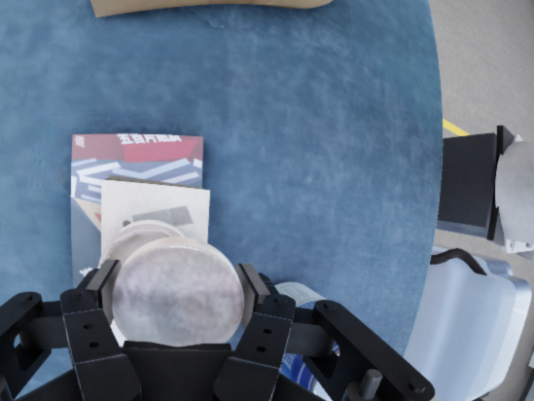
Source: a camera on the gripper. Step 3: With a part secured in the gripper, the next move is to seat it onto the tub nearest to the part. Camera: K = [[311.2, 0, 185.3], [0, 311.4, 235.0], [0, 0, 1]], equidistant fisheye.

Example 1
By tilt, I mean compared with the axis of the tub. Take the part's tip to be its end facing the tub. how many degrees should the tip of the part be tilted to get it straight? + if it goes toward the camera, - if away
-8°
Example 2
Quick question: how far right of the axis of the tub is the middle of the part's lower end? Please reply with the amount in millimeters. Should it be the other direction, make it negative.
+13.4
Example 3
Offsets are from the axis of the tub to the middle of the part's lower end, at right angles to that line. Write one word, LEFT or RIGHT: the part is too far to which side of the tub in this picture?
RIGHT
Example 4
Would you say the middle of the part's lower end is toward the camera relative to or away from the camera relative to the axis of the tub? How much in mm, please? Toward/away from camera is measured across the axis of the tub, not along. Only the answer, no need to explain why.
3.8 mm away
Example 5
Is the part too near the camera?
No
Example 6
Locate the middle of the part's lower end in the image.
(177, 295)
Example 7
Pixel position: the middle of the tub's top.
(148, 280)
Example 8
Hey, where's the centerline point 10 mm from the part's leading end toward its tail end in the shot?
(177, 306)
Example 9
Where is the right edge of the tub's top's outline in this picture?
(198, 275)
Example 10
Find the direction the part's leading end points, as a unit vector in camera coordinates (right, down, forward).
[-0.01, -0.28, 0.96]
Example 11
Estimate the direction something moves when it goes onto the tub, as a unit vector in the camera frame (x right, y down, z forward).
[-0.10, -0.14, 0.98]
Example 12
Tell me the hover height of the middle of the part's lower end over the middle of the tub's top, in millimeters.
18.5
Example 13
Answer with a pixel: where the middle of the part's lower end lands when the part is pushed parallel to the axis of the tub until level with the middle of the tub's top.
(174, 284)
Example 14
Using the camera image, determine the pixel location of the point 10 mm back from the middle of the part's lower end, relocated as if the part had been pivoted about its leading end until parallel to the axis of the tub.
(179, 303)
